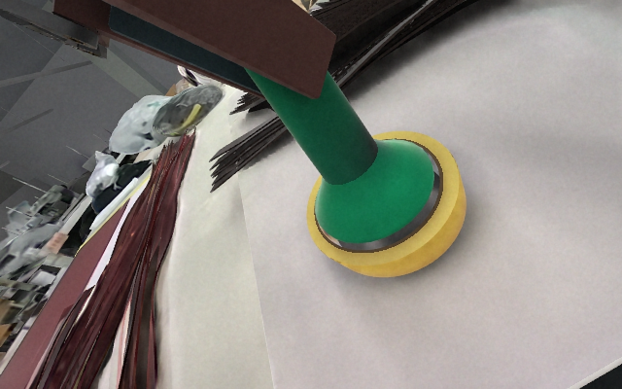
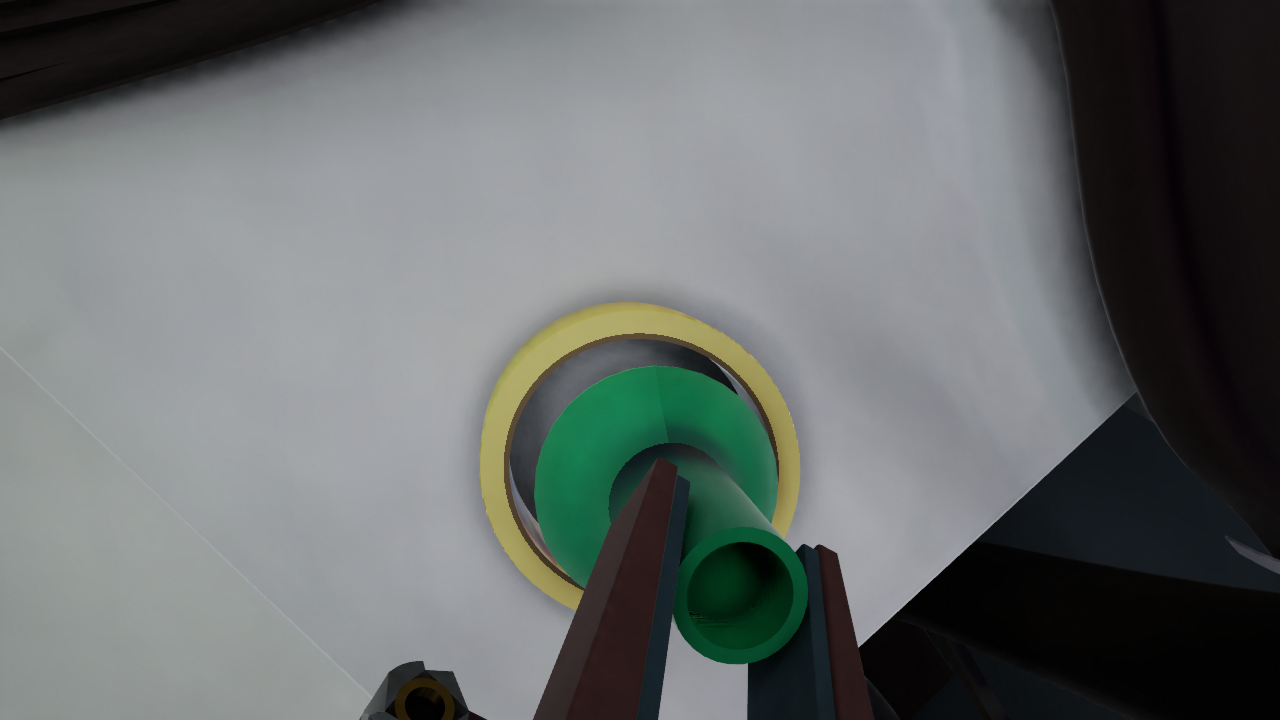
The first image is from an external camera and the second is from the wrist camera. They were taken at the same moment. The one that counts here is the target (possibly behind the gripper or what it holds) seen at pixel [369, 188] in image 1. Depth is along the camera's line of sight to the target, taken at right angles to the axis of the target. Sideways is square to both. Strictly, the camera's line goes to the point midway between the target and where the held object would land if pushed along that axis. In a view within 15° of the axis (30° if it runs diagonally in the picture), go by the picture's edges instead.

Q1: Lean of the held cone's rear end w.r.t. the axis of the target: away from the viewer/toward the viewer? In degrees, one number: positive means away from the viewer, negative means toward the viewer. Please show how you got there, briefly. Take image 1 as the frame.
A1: If it were straight, the held cone would be seen about 45° from end-on
It's seen about 46° from end-on
Its rear end leans 46 - 45 = 1° away from the viewer, so its leading end points toward the viewer
=> 1

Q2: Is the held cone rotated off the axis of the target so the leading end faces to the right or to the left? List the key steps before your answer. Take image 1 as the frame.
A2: Leading end at [368, 188]
50 mm back along its center line: [320, 122]
If it were straight, that would be at [318, 126]
The difference has a component of 3.8 px to the right
At about 2.29 px/mm, that's 3.8 / 2.29 = 1.7 mm
Its rear end leans asin(1.7 / 50) = 2° that way, so its leading end points to the left
=> left

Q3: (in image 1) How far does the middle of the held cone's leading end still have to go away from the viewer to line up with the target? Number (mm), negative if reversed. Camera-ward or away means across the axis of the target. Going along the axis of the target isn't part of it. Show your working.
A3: Image 1: leading end at [368, 188], target at [369, 188]
Image 2: leading end at [656, 486], target at [645, 469]
Let g be the gap along the axis, d the offset away from image 1's camera, and s the offset to the right in image 1
s ≈ -0.2 mm
In image 1 it looks 0.7 mm out along the axis: 0.7 g + 0.71 d = 0.7
In image 2 it looks 5.8 mm out along the axis: 0.26 g - 0.95 d - 0.18 s = 5.8
Solving: g = 5.6 mm, d = -4.5 mm
=> 4.5
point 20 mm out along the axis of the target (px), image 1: [353, 168]
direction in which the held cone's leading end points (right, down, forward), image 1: [0.57, 0.57, 0.59]
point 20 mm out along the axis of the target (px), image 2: [654, 486]
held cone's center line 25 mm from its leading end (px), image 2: [671, 507]
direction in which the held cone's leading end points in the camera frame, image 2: [-0.12, -0.04, 0.99]
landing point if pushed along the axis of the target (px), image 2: [654, 481]
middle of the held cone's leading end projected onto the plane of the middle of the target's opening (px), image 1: [372, 193]

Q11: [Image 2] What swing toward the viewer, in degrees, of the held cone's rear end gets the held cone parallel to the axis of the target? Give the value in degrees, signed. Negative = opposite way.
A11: -2

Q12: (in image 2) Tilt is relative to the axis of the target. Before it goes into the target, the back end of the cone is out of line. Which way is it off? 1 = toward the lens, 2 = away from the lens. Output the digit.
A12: 1

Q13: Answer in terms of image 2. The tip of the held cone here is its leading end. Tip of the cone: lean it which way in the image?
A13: Right

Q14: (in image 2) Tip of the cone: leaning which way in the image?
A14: Left
